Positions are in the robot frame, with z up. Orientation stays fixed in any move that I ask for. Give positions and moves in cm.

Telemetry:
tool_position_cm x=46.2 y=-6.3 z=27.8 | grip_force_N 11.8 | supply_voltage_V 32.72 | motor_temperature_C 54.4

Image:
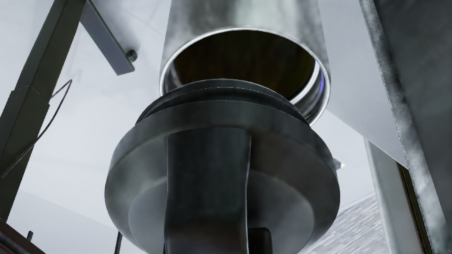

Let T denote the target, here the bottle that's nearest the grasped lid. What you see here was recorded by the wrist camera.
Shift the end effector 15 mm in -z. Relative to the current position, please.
x=0.0 y=0.0 z=-1.5
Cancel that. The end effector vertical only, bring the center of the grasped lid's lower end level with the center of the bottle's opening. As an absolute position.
x=46.2 y=-6.3 z=24.1
